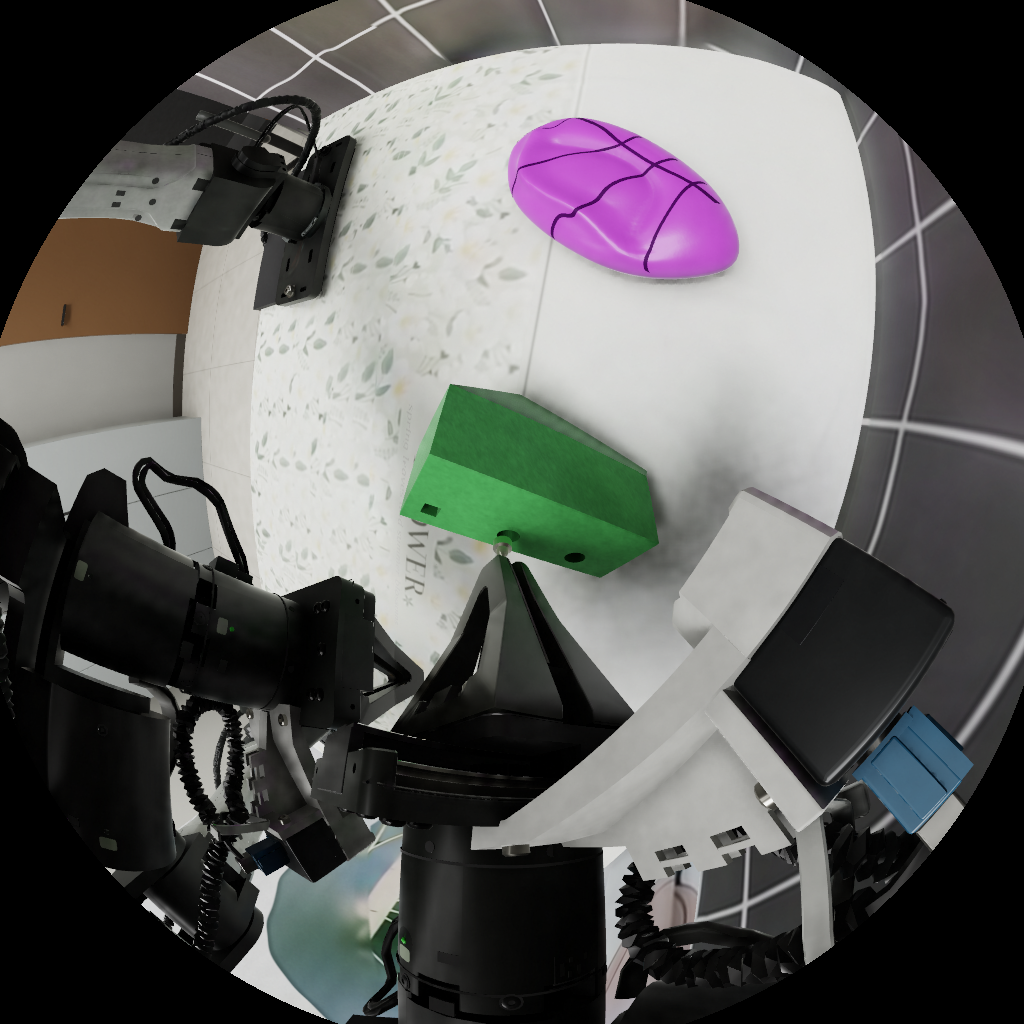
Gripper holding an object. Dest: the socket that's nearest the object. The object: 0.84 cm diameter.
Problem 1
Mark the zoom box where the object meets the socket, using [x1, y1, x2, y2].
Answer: [460, 480, 560, 580]
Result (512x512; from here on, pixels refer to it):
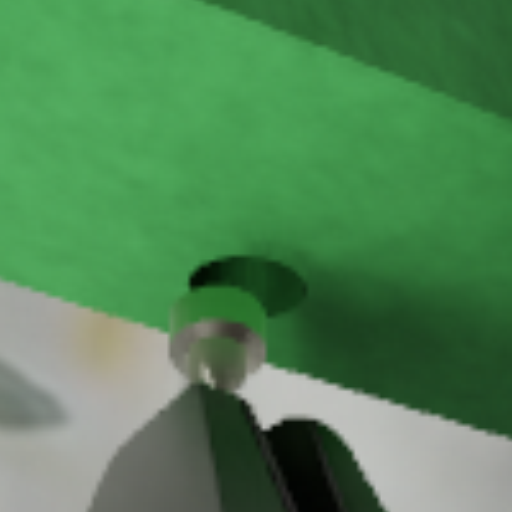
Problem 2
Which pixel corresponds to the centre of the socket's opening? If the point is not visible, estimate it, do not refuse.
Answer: (247, 287)
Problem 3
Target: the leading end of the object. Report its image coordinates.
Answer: (217, 318)
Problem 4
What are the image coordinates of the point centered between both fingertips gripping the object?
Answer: (228, 441)
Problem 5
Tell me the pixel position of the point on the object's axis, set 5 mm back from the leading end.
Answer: (217, 361)
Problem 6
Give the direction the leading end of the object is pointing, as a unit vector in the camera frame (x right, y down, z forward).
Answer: [-0.01, -0.67, 0.74]
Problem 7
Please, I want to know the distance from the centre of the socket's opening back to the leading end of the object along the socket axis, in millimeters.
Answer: 8.9 mm
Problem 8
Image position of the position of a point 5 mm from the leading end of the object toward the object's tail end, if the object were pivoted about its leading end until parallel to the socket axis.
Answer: (213, 368)
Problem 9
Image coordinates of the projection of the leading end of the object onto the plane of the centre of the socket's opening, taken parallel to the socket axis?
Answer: (224, 232)
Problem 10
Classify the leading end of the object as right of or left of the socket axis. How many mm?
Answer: left, 2.5 mm
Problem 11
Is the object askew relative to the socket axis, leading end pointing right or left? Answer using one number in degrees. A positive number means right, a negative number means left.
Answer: -3
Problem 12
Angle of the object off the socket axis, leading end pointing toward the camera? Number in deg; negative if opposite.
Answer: -13
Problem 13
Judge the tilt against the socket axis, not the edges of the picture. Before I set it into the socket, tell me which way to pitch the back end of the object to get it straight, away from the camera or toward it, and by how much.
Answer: Away from the camera by 13°
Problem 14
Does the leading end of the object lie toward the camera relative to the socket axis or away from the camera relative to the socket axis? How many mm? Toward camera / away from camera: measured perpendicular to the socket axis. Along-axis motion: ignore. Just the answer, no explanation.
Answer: toward, 9.2 mm
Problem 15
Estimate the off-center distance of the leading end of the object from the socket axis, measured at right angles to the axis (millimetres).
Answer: 9.5 mm
